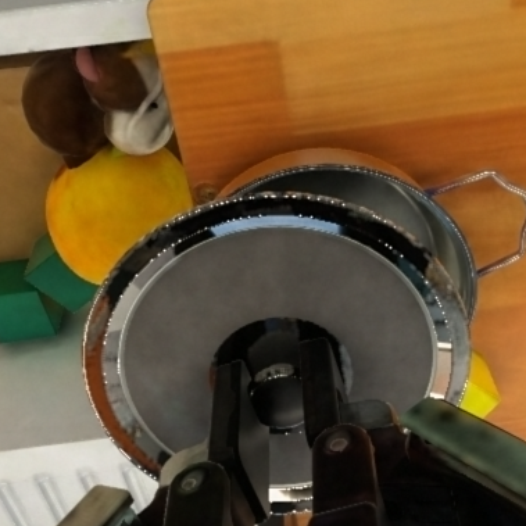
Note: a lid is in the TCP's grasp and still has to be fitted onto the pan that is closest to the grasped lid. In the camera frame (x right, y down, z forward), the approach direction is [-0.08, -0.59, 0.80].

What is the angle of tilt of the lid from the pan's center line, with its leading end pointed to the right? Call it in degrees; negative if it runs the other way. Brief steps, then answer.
Leading end at [281, 370]
10 mm back along its center line: [282, 393]
If it were straight, that would be at [282, 395]
The difference has a component of 0.3 px to the right
At about 4.03 px/mm, that's 0.3 / 4.03 = 0.1 mm
Its rear end leans asin(0.1 / 10) = 1° that way, so its leading end points to the left
=> -1
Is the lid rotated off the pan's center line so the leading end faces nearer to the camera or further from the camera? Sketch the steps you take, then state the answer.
If it were straight, the lid would be seen about 39° from end-on
It's seen about 35° from end-on
Its rear end leans 39 - 35 = 4° nearer to the camera, so its leading end points further from the camera
=> further
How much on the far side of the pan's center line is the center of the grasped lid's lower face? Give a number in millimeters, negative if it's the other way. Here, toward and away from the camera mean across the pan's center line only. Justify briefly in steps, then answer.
Leading end at [281, 370], pan at [326, 309]
Gap along the axis ≈ 47.7 mm
Pushed straight on, it lands at [279, 275]
Its miss has a component of 37.8 px nearer to the camera
Scale that way ≈ 2.65 px/mm
Offset = 37.8 / 2.65 = 14.3 mm
=> -14.3
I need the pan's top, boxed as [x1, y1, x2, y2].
[171, 166, 479, 422]
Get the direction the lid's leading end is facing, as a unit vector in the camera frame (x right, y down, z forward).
[-0.09, -0.54, 0.84]
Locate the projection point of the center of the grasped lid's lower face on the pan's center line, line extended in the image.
[337, 407]
